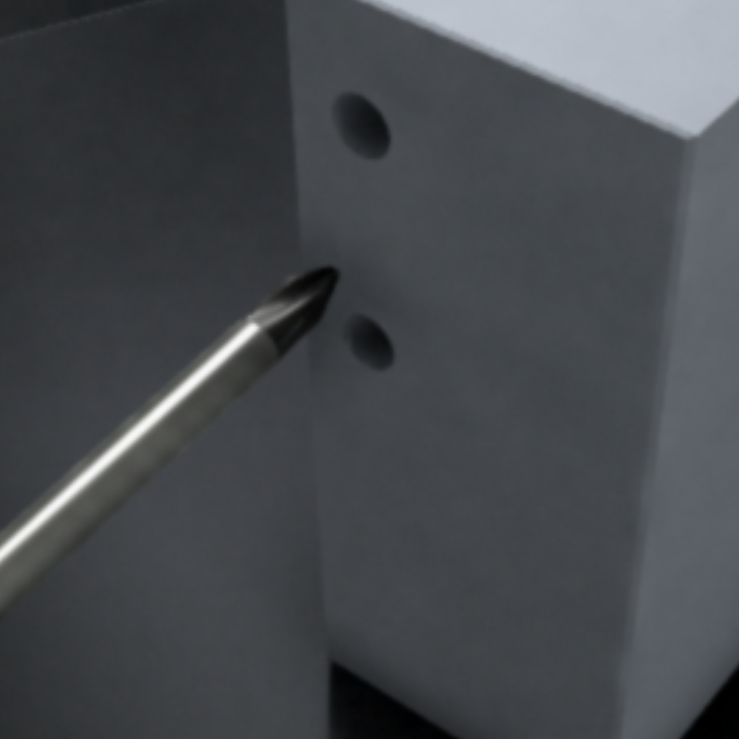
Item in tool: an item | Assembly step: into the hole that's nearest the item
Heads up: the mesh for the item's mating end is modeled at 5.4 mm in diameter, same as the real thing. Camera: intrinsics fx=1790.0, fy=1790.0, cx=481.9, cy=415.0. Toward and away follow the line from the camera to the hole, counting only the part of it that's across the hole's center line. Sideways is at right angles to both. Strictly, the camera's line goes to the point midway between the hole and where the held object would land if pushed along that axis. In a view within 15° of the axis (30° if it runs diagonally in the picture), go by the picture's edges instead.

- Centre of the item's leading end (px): (335, 271)
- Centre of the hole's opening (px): (367, 341)
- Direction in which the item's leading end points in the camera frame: [0.54, -0.58, 0.61]
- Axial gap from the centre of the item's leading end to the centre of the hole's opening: 1 mm
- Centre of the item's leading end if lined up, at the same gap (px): (361, 347)
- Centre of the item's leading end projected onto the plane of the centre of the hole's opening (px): (342, 266)

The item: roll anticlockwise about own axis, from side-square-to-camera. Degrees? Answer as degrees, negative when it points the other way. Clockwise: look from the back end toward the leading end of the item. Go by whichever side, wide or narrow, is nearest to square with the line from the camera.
+31

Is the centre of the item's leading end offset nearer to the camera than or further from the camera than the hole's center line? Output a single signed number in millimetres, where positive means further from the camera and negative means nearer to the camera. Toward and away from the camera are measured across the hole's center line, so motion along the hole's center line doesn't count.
-5

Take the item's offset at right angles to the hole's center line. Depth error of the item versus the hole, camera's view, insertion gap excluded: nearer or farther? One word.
nearer

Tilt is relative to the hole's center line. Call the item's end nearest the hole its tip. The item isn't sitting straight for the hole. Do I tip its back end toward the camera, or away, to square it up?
Away

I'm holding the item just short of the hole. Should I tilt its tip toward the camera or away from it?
Toward the camera.

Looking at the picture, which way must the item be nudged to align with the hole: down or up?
Down

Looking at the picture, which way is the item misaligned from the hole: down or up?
Up

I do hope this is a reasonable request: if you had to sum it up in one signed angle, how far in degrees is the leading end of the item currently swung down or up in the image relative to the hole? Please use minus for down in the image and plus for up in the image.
+3°

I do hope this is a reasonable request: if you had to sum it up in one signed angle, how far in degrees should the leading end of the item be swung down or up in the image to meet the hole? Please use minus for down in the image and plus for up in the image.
-3°
